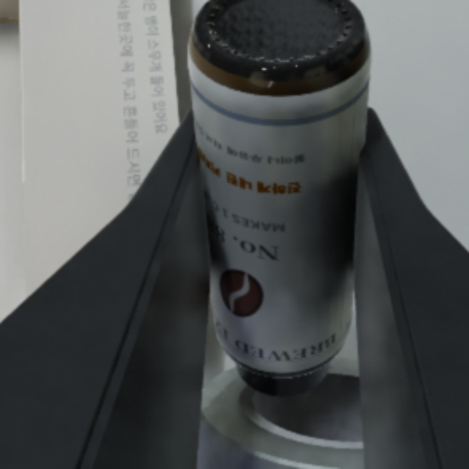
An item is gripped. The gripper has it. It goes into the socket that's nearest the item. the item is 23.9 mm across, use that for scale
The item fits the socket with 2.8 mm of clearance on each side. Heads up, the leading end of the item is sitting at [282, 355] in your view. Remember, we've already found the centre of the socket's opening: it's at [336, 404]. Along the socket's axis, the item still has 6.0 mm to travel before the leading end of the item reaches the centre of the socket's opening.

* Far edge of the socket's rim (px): [336, 373]
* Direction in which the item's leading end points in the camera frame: [-0.01, 0.73, 0.69]
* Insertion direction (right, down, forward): [-0.07, 0.98, 0.17]
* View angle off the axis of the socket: 67 deg
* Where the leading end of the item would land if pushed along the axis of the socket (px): [280, 386]
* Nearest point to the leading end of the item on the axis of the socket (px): [339, 372]
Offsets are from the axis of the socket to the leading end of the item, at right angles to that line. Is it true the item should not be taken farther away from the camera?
Yes
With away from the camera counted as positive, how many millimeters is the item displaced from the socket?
5.9 mm
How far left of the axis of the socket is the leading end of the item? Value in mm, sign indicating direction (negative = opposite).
+10.3
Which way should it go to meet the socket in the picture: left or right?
Right
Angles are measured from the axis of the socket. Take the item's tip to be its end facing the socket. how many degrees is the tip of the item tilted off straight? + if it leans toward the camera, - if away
-34°
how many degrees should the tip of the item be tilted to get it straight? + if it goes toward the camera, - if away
+34°
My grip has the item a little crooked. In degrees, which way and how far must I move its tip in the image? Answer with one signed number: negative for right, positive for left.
2°
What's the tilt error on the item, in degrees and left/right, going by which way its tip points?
2° right
